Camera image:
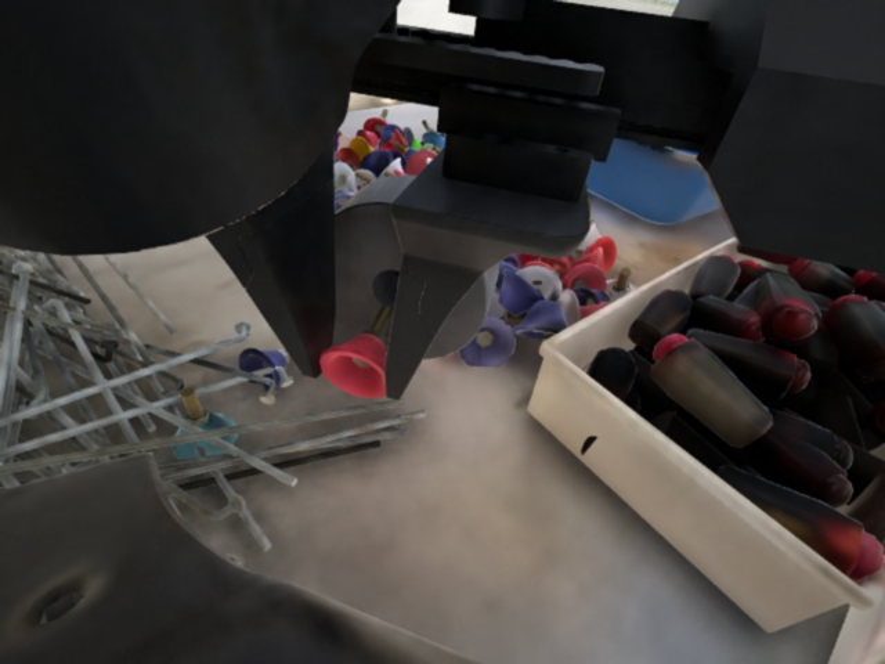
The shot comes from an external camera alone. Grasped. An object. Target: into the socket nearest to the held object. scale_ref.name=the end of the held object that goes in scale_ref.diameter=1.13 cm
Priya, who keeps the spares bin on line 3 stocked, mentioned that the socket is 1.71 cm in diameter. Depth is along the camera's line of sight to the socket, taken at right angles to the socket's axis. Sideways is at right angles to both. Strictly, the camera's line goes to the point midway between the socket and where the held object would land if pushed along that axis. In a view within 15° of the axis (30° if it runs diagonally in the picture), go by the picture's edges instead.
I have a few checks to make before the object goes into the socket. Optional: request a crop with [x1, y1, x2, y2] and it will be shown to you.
[300, 210, 480, 390]
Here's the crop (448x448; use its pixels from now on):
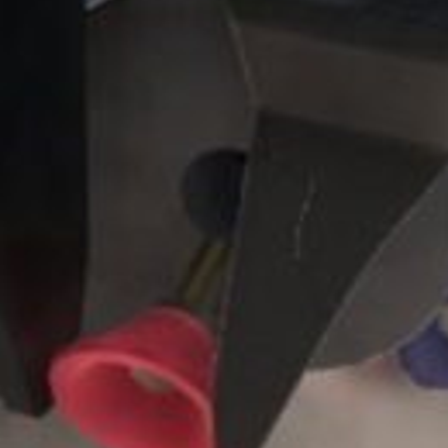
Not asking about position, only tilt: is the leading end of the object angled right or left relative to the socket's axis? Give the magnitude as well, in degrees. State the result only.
4° left
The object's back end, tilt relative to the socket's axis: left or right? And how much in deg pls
4° right
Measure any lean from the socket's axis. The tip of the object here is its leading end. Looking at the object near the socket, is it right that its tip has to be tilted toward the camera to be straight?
No
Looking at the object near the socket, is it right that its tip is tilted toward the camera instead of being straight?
Yes
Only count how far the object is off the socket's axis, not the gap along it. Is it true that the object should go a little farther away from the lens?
No
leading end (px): (216, 248)
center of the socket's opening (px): (238, 203)
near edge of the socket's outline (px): (264, 160)
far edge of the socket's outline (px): (215, 242)
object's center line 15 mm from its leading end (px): (177, 330)
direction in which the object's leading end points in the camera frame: [0.25, -0.72, 0.65]
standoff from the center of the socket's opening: 4.9 mm
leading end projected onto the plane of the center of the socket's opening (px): (229, 227)
